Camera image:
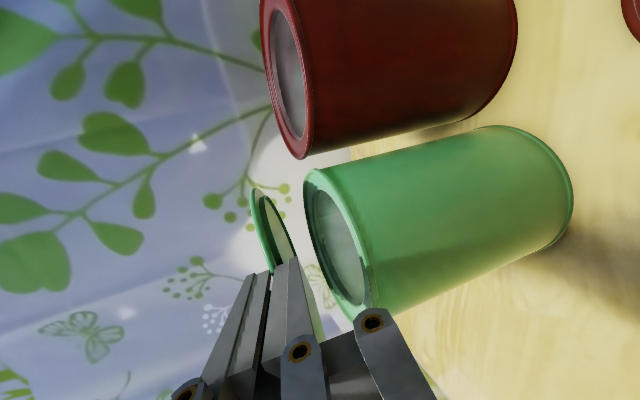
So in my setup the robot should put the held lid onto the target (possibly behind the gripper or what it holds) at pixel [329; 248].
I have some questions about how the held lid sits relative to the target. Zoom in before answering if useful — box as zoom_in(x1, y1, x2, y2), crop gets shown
zoom_in(150, 50, 500, 400)
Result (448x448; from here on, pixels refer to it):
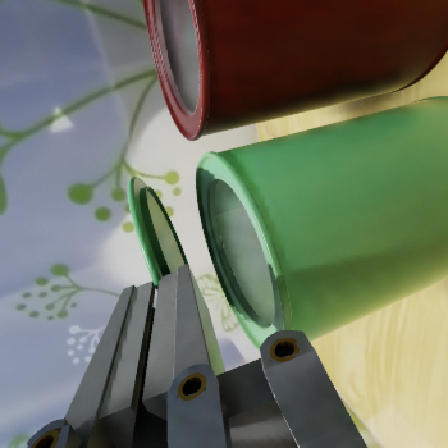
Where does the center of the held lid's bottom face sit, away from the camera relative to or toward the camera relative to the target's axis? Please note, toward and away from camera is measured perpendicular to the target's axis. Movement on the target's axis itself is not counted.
Away
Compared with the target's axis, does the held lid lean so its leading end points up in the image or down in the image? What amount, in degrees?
4 deg up
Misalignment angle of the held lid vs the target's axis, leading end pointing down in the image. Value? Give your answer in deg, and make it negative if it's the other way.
-4
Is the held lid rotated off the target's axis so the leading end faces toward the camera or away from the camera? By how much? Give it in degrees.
13 deg toward
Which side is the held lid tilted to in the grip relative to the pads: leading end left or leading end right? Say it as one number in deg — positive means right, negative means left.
87
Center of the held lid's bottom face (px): (176, 253)
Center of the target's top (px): (230, 253)
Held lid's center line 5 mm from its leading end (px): (167, 256)
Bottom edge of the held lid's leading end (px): (203, 323)
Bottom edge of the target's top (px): (265, 359)
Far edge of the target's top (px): (210, 257)
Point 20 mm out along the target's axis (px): (192, 266)
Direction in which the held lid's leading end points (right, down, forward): [0.92, -0.38, 0.06]
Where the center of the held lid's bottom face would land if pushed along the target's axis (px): (219, 238)
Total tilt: 14 deg
